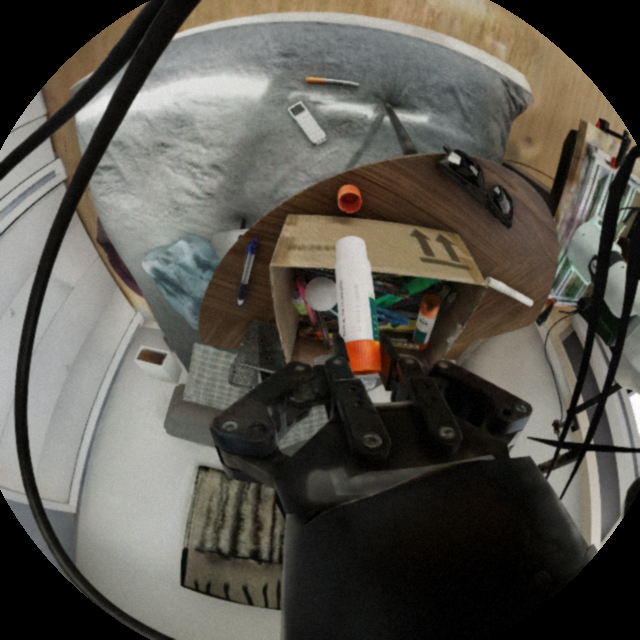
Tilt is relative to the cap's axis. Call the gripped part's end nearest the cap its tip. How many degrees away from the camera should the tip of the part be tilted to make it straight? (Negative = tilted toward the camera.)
20°
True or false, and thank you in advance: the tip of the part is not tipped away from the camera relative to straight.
True
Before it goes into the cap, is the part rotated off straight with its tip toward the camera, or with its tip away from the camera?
It's rotated with its tip toward the camera.
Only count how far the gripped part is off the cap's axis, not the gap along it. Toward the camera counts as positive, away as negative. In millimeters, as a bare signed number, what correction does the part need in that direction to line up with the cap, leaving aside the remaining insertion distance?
-4.2
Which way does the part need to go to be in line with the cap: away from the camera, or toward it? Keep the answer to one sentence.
It needs to go away from the camera.
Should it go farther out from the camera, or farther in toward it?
Farther out from the camera, 4.2 mm.
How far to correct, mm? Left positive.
-3.8 mm
